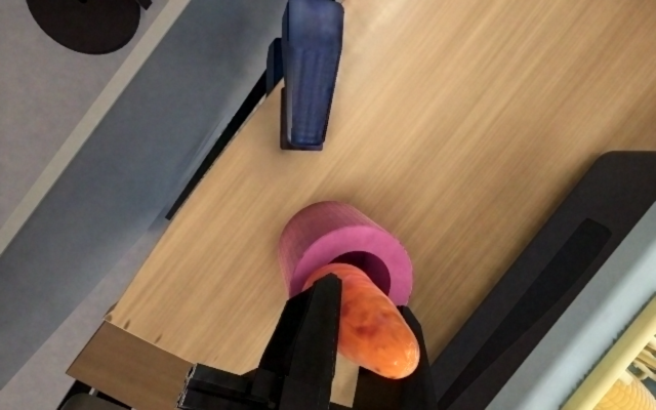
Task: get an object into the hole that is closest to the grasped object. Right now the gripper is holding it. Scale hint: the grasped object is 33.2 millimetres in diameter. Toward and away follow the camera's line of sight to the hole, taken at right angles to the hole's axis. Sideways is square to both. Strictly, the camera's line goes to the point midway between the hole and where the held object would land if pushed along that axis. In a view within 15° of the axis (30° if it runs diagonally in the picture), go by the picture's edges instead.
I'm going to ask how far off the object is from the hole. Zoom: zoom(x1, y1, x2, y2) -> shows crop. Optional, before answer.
zoom(180, 160, 430, 410)
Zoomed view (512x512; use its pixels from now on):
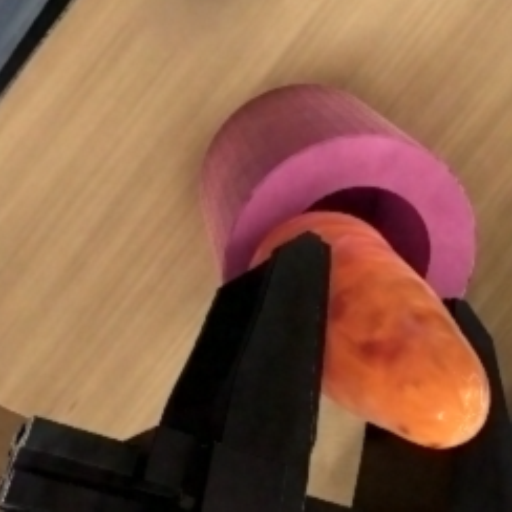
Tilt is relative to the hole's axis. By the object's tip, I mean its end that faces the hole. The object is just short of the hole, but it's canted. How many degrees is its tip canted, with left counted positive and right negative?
+10°
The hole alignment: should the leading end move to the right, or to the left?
Right
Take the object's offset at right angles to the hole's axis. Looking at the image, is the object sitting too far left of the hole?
Yes
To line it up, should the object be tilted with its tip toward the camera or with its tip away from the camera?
Tilt it 5° with its tip toward the camera.
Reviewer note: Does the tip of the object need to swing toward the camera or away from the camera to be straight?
The tip needs to swing 5° toward the camera.
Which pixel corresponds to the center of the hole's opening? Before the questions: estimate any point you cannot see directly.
(355, 262)
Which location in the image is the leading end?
(313, 281)
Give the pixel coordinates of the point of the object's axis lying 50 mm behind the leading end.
(434, 388)
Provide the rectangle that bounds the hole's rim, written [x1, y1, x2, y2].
[277, 186, 430, 335]
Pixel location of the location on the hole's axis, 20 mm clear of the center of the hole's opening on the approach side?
(387, 309)
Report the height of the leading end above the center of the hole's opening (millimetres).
3 mm
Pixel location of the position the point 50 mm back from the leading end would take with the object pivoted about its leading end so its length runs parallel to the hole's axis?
(398, 444)
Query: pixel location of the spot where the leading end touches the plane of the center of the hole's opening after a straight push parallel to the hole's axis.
(310, 276)
